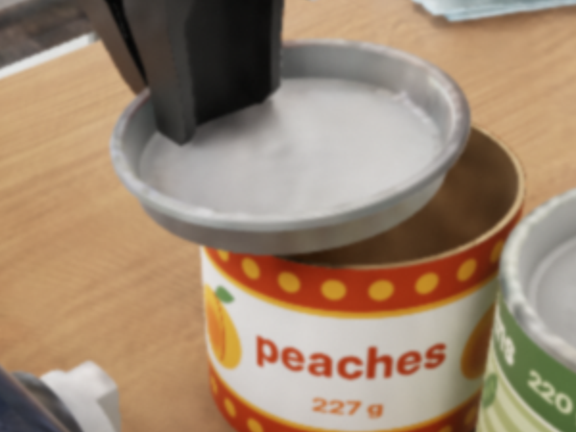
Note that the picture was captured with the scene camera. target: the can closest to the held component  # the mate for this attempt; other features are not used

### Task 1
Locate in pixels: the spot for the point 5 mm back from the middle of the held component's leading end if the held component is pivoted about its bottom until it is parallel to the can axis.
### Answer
(287, 138)
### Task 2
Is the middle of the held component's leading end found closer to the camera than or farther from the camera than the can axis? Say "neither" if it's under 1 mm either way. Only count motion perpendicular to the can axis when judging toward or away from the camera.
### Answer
closer
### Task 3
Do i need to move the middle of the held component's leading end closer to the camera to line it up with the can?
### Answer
no
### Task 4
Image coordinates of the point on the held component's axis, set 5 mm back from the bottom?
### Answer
(286, 138)
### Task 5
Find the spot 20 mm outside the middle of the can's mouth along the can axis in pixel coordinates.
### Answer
(361, 84)
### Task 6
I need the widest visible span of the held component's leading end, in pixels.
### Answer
318 px
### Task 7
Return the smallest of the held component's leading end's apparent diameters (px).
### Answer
167 px
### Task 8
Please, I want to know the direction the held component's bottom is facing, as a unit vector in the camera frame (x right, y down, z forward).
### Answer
[0.15, 0.73, 0.66]
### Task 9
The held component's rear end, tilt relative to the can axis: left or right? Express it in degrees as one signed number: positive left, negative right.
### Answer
3
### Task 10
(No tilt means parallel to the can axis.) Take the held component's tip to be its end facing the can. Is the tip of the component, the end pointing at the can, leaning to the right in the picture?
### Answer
Yes
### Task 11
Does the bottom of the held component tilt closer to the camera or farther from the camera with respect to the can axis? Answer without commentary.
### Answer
farther
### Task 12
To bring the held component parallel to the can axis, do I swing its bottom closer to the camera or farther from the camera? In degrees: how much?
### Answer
closer, 2°
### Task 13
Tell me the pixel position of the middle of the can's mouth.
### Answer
(357, 176)
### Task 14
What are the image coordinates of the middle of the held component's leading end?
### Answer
(287, 161)
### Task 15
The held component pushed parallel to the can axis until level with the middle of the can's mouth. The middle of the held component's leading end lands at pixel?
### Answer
(288, 202)
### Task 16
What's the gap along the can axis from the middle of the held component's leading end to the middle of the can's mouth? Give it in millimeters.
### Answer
9.2 mm
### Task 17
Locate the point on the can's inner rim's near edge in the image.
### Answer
(359, 267)
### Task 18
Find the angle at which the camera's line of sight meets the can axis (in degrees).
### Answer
59°
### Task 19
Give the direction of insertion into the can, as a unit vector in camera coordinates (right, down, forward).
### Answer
[0.09, 0.75, 0.65]
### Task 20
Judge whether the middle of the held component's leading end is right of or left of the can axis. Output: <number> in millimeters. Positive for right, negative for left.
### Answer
-13.7
